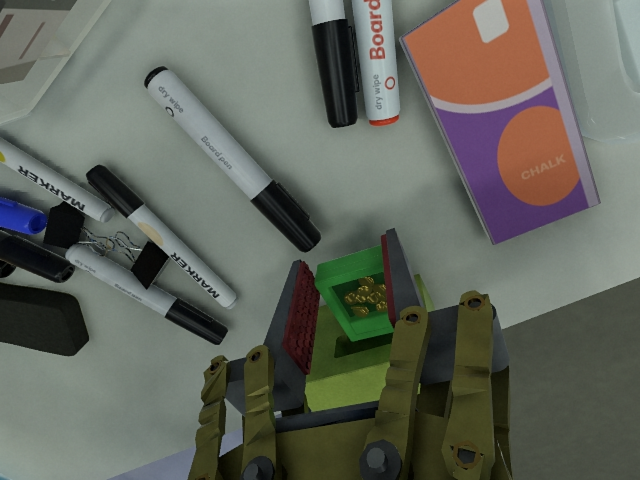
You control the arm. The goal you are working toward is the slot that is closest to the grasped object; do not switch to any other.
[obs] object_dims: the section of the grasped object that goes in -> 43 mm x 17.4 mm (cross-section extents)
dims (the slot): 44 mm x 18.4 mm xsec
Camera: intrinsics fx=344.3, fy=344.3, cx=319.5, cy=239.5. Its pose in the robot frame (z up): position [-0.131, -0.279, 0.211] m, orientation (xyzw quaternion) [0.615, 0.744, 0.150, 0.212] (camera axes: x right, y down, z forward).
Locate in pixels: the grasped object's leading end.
(383, 324)

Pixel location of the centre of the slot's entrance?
(366, 338)

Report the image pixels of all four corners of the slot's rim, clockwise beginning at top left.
(336, 337), (399, 318), (401, 340), (333, 358)

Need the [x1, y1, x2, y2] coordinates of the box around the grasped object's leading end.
[351, 305, 420, 343]

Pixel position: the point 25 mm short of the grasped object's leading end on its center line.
(369, 297)

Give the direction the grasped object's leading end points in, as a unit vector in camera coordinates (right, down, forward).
[0.43, 0.74, 0.52]

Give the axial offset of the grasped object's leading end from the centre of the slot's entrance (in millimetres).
2.5

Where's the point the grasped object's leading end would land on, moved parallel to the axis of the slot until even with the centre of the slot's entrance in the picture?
(385, 327)

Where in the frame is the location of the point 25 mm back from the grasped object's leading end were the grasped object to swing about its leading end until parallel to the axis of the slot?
(366, 294)

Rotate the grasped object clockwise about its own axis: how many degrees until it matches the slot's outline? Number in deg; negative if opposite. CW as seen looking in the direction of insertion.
-1

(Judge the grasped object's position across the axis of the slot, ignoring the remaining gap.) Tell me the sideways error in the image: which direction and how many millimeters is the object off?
Right, 13.5 mm

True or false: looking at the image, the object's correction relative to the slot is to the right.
False

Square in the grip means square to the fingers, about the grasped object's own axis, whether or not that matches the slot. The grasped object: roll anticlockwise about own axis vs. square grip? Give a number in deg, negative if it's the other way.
0

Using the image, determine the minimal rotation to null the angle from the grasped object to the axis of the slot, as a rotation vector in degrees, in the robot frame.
[5, -7, 4]

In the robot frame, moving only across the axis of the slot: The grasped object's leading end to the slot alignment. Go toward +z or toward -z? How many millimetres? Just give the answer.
5.3 mm +z

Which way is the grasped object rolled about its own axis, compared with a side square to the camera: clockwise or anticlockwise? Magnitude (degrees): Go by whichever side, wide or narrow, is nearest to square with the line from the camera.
18° clockwise

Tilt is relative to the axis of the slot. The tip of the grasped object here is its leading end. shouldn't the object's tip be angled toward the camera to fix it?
yes

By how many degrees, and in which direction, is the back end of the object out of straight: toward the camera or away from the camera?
9°, toward the camera

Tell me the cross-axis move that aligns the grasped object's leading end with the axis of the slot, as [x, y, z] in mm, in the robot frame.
[7.5, -9.9, 5.3]
